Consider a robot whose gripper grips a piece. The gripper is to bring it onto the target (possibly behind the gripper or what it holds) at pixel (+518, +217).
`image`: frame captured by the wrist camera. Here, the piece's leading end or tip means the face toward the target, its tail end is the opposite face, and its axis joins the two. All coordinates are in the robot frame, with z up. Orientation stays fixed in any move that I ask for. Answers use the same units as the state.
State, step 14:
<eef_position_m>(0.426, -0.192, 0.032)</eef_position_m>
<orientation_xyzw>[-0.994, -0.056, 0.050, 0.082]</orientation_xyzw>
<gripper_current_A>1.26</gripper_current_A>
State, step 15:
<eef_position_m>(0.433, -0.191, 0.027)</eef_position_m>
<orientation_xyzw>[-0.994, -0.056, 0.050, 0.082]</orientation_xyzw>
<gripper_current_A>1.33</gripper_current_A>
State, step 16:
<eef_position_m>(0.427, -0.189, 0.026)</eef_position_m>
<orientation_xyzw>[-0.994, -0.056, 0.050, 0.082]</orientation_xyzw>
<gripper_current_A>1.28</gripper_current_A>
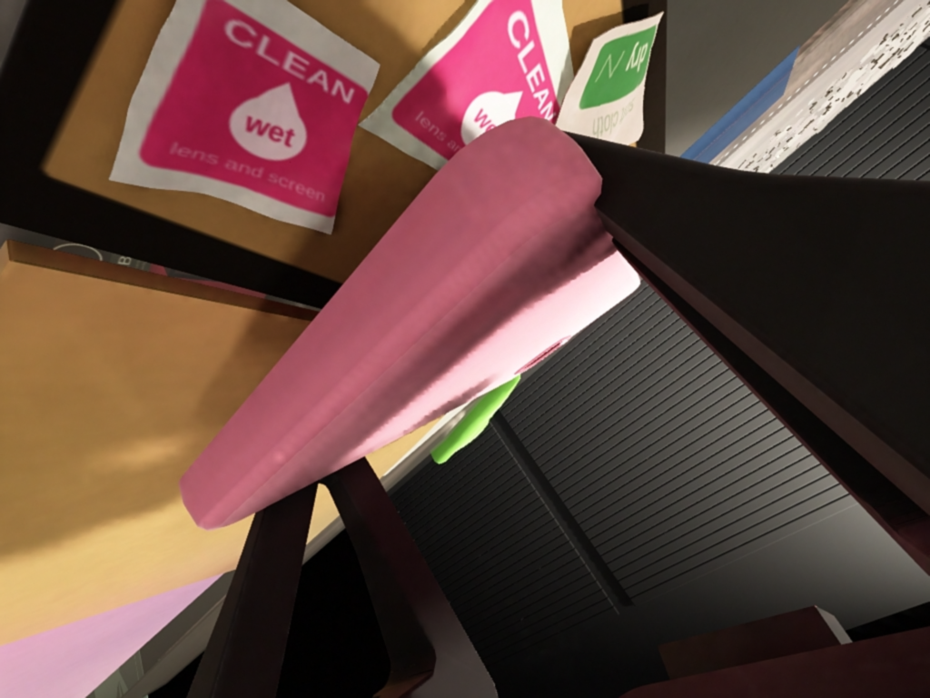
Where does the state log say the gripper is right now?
(0.427, -0.189, 0.026)

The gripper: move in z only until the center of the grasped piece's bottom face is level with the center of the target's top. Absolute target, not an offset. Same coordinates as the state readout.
(0.427, -0.189, 0.006)

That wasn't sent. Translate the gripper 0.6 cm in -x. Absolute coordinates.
(0.421, -0.189, 0.026)

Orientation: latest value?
[-0.994, -0.056, 0.050, 0.082]
